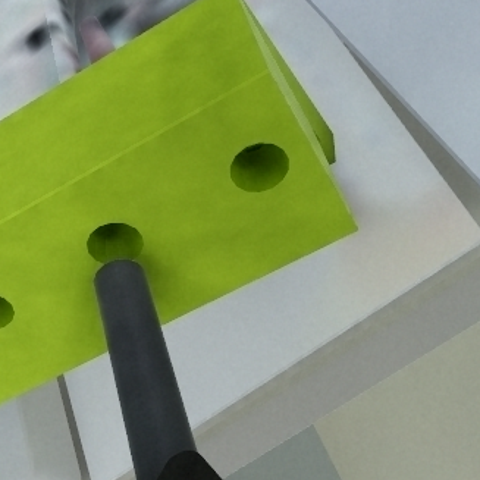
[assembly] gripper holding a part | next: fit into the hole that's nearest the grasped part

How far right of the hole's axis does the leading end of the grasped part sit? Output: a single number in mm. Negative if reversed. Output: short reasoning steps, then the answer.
Leading end at (118, 275), hole at (115, 244)
Gap along the axis ≈ 3.1 mm
Pushed straight in, it lands at (117, 263)
Its miss has a component of 1.3 px right
Scale that way ≈ 5.74 px/mm
Offset = 1.3 / 5.74 = 0.2 mm
Final answer: 0.2
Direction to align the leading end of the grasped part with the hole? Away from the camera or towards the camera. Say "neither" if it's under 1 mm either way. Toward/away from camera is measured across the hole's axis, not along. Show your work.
Leading end at (118, 275), hole at (115, 244)
Gap along the axis ≈ 3.1 mm
Pushed straight in, it lands at (117, 263)
Its miss has a component of 18.6 px away from the camera
Scale that way ≈ 4.22 px/mm
Offset = 18.6 / 4.22 = 4.4 mm
Final answer: towards
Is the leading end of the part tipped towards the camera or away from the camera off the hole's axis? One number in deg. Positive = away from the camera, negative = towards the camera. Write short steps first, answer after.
Leading end at (118, 275)
30 mm back along its center line: (156, 422)
If it were straight, that would be at (127, 421)
The difference has a component of 5.0 px away from the camera
At about 4.06 px/mm, that's 5.0 / 4.06 = 1.2 mm
Its tail end leans asin(1.2 / 30) = 2° that way, so its leading end points towards the camera
Final answer: -2
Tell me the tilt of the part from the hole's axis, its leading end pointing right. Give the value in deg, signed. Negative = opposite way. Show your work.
Leading end at (118, 275)
30 mm back along its center line: (156, 422)
If it were straight, that would be at (127, 421)
The difference has a component of 28.2 px right
At about 7.0 px/mm, that's 28.2 / 7.0 = 4.0 mm
Its tail end leans asin(4.0 / 30) = 8° that way, so its leading end points left
Final answer: -8
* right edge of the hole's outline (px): (144, 242)
